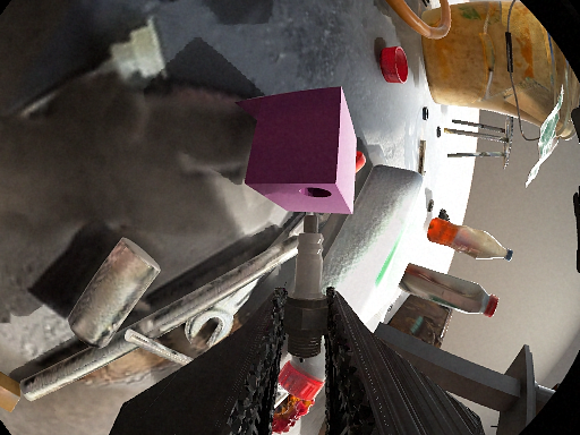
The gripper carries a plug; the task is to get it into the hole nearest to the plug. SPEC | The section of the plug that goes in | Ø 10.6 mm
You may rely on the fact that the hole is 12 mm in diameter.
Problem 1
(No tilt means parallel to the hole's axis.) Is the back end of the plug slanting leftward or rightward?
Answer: It slants rightward.
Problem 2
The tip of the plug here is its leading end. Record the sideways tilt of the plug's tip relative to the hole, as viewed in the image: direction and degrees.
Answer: Left, 4°
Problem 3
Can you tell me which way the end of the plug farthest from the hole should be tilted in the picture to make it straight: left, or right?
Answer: Left
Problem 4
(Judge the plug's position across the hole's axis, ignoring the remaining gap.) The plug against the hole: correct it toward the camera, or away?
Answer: toward the camera
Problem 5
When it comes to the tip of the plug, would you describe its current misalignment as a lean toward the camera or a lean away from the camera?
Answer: Toward
